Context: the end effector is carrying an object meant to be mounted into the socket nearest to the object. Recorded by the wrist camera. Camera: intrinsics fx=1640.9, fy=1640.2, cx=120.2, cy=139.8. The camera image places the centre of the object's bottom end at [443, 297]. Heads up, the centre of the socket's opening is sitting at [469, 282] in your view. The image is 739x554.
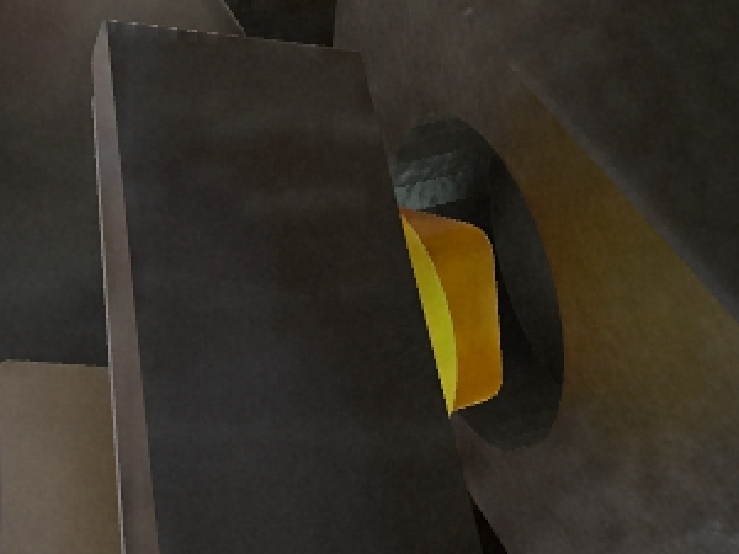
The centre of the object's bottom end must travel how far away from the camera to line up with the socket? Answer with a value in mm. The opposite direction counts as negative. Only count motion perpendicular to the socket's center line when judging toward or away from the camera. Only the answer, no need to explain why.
-0.4

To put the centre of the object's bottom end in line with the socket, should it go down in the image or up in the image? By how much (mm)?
0.7 mm up

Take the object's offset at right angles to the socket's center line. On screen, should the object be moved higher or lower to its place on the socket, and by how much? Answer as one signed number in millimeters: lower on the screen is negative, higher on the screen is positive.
+0.7 mm

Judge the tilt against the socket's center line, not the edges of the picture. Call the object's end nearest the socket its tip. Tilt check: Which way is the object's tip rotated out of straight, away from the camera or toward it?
The tip is rotated 11° away from the camera.

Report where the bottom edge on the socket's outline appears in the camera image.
[518, 453]

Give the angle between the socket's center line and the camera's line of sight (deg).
65

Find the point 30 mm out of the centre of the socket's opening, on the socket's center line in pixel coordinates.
[136, 367]

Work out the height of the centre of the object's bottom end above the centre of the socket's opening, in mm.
2.5

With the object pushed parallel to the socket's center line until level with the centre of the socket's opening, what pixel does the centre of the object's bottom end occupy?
[469, 291]
